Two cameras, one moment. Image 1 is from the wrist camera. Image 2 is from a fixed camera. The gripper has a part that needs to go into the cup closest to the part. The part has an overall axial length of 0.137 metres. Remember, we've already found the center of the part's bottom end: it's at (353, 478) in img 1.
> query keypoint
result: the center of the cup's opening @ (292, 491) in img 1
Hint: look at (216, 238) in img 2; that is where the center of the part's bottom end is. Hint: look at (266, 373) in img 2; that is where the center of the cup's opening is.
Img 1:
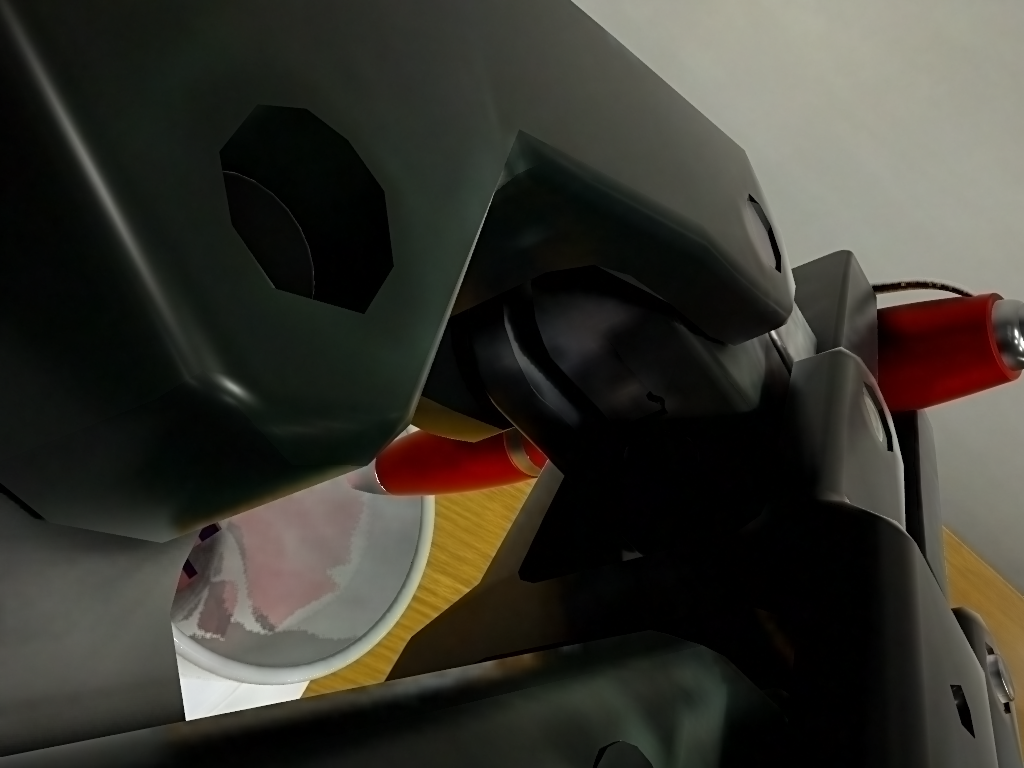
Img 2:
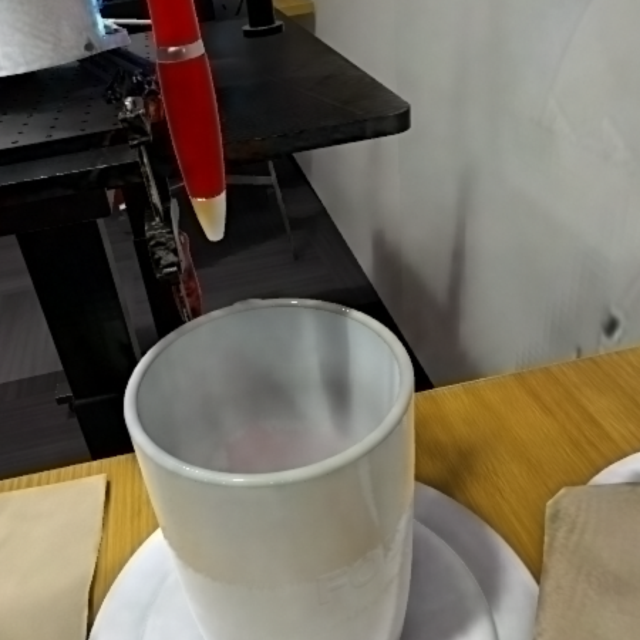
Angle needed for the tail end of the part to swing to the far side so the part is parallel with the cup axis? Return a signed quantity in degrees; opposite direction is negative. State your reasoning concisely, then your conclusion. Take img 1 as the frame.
If it were straight, the part would be seen about 34° from end-on
It's seen about 35° from end-on
Its tail end leans 35 - 34 = 1° to the far side, so its leading end points to the near side
Answer: -1
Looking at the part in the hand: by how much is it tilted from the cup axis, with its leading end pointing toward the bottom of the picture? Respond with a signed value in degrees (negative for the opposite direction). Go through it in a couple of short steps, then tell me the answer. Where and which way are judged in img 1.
Leading end at (353, 478)
50 mm back along its center line: (526, 440)
If it were straight, that would be at (524, 436)
The difference has a component of 4.7 px toward the bottom of the picture
At about 6.14 px/mm, that's 4.7 / 6.14 = 0.8 mm
Its tail end leans asin(0.8 / 50) = 1° that way, so its leading end points toward the top of the picture
Answer: -1
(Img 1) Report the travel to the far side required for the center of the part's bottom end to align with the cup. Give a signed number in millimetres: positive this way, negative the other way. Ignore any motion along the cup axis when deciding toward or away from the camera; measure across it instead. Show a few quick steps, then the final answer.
Img 1: leading end at (353, 478), cup at (292, 491)
Img 2: leading end at (216, 238), cup at (266, 373)
Let g be the gap along the axis, d the offset away from img 1's camera, and s the offset downward in img 1
s ≈ 0.5 mm
In img 1 it looks 12.3 mm out along the axis: 0.51 g + 0.86 d = 12.3
In img 2 it looks 40.5 mm out along the axis: 0.8 g - 0.45 d - 0.4 s = 40.5
Solving: g = 44.2 mm, d = -11.9 mm
Answer: 11.9
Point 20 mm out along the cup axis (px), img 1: (336, 480)
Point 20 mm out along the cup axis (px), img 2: (258, 319)
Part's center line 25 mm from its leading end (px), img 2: (200, 156)
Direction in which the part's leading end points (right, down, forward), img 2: [0.14, 0.85, 0.51]
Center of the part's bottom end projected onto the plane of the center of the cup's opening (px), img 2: (238, 361)
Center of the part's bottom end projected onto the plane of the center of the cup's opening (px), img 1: (248, 504)
